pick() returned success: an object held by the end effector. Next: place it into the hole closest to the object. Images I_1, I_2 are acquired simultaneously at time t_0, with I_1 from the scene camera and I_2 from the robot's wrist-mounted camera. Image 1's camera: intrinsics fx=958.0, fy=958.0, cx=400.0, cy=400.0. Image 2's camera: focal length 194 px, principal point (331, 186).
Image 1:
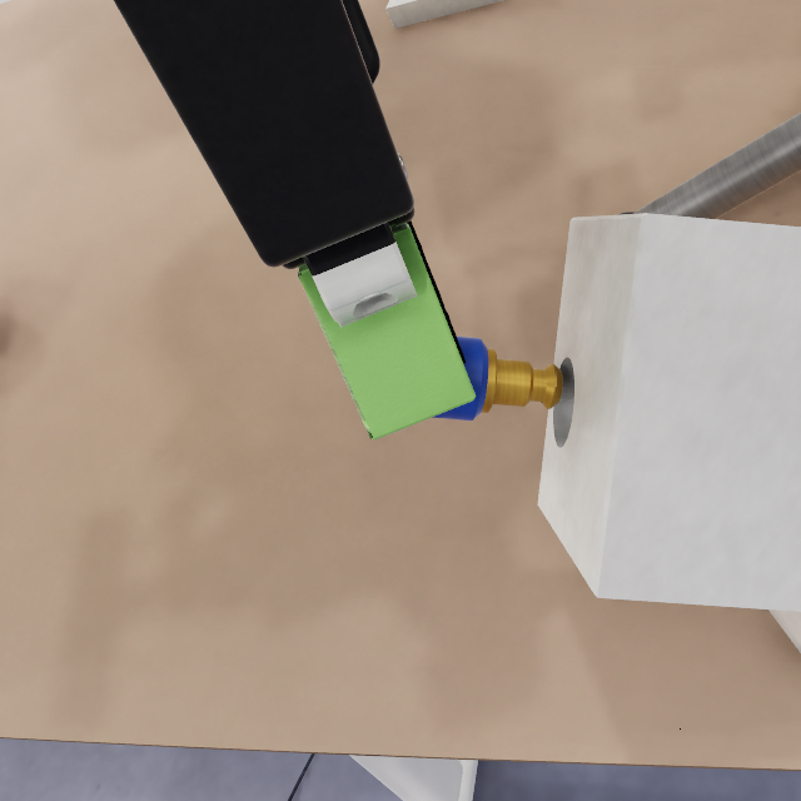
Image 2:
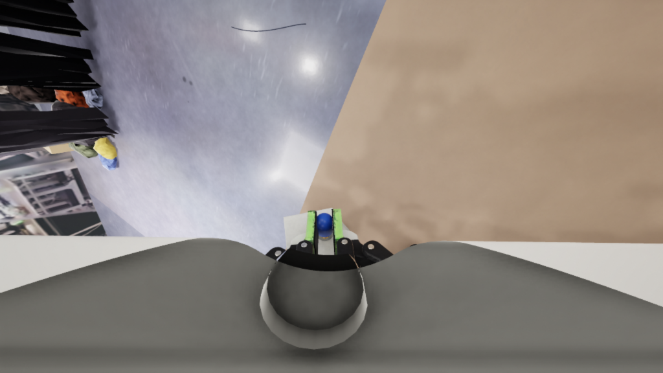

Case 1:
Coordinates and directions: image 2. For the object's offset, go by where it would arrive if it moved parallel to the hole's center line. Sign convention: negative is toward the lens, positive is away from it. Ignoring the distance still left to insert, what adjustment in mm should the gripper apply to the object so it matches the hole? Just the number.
3.4
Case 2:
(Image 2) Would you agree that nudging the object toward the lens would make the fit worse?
Yes
